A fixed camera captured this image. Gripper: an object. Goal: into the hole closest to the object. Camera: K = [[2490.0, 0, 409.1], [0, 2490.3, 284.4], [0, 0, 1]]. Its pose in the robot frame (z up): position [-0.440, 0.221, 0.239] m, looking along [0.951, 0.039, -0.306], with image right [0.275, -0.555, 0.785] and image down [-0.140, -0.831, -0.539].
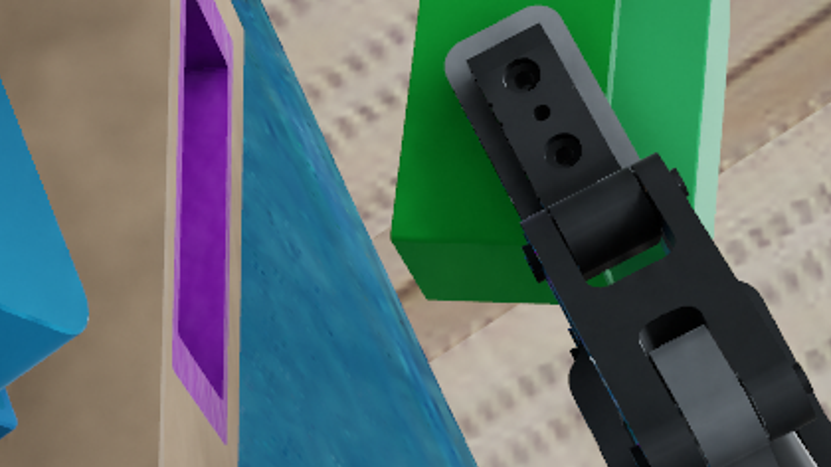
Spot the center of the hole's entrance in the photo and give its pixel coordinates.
(204, 192)
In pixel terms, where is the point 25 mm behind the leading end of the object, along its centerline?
(564, 114)
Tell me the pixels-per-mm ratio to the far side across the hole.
1.2
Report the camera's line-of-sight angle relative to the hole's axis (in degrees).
78
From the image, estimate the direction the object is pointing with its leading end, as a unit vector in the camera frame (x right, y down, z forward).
[-0.97, -0.03, 0.24]
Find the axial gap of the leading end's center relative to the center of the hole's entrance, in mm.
39
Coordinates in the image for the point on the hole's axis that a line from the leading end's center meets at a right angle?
(423, 177)
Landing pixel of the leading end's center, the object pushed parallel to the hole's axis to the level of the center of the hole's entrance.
(215, 127)
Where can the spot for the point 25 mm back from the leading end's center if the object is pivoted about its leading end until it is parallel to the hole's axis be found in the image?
(566, 102)
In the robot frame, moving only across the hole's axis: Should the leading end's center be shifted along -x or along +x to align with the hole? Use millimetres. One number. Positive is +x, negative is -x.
-14
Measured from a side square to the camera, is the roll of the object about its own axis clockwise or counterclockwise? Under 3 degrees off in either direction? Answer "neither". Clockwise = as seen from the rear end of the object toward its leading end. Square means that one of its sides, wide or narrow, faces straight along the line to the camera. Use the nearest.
clockwise
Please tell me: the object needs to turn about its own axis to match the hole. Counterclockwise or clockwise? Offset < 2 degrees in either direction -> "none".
none
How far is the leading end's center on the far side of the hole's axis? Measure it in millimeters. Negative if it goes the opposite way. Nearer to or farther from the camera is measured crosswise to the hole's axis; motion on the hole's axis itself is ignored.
14
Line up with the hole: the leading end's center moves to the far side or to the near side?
near side
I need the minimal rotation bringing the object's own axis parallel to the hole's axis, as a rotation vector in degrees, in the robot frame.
[-4, 6, 4]
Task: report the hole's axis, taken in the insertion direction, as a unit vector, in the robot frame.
[-0.16, 0.50, -0.85]
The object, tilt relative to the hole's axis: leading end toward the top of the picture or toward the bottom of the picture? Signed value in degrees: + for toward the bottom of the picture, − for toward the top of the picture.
-5
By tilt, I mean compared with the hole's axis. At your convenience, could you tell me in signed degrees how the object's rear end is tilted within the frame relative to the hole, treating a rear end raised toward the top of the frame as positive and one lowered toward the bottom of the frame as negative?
-5°
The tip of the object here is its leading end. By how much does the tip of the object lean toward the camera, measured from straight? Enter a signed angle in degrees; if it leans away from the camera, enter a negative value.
-7°
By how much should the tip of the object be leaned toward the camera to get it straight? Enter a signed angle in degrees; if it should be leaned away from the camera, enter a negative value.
7°
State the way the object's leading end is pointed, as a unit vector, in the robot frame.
[-0.03, 0.58, -0.82]
